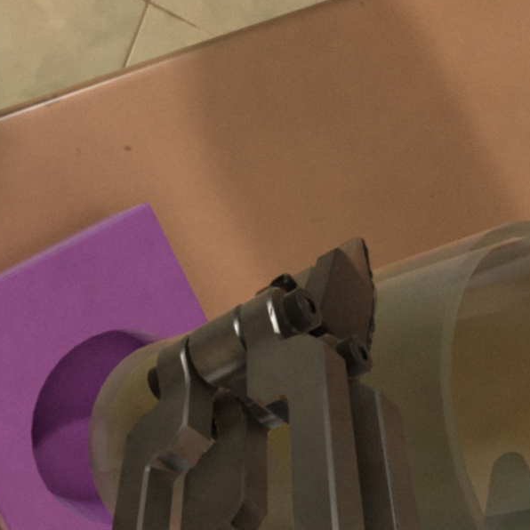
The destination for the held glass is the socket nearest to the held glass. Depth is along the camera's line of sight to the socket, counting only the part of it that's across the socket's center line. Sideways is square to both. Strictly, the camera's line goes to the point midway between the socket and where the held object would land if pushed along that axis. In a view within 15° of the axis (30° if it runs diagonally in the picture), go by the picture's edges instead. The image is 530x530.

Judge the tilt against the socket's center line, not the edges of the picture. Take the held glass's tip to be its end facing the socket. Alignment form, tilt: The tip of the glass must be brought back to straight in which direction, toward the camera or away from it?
The tip must be brought back 6° away from the camera.

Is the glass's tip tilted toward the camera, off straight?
Yes.

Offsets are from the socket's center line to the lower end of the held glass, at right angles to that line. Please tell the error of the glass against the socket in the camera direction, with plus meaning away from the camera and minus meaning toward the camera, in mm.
+5.2 mm

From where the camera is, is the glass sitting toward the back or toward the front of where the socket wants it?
back

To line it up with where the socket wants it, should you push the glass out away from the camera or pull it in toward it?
Pull in

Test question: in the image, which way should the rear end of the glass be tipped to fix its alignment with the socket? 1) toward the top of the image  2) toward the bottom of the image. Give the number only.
2
